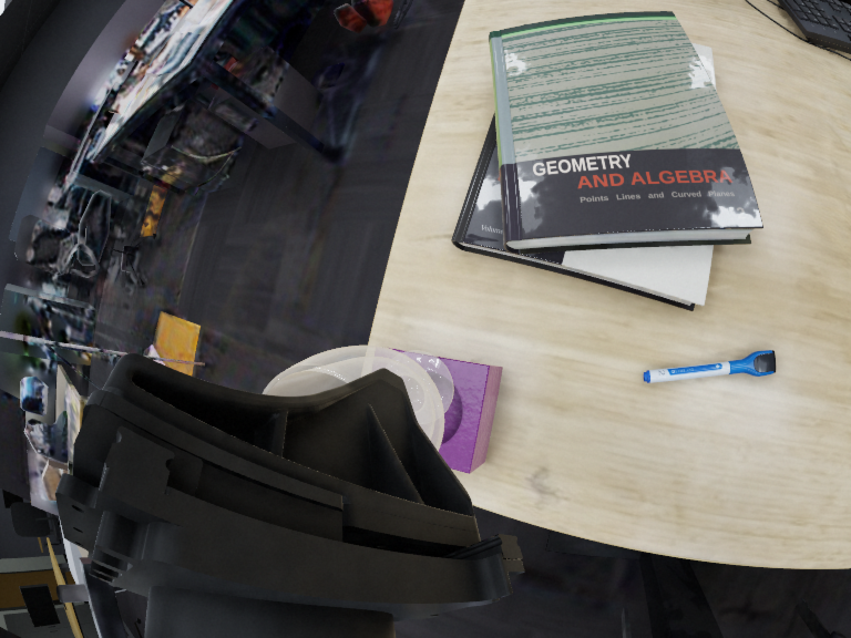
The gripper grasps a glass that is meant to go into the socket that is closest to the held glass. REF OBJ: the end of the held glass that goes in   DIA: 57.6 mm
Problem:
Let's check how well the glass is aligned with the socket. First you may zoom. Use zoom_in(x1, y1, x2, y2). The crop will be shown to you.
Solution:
zoom_in(330, 290, 540, 500)
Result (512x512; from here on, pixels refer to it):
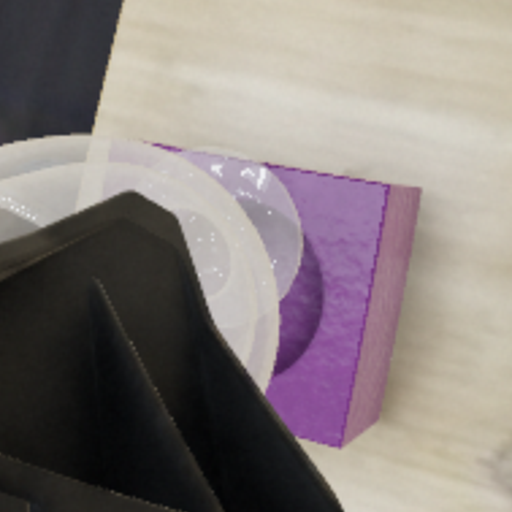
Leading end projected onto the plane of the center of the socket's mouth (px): x=225, y=236
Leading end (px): x=213, y=237
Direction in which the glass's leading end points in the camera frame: [0.30, -0.05, 0.95]
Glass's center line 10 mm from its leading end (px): x=202, y=244
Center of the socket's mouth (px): x=235, y=291
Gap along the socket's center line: 9 mm

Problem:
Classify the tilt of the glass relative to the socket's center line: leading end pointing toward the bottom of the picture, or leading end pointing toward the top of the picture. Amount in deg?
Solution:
12.5° up

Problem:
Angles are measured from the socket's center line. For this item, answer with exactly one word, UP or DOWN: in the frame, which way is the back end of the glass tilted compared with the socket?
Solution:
DOWN

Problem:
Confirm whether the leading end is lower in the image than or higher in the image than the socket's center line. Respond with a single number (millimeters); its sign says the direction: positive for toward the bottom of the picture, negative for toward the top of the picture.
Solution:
-18

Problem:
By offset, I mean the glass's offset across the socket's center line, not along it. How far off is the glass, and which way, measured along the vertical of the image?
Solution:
18 mm toward the top

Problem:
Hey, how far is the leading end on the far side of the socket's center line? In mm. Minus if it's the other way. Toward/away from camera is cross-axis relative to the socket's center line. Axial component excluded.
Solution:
1
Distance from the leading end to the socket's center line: 18 mm
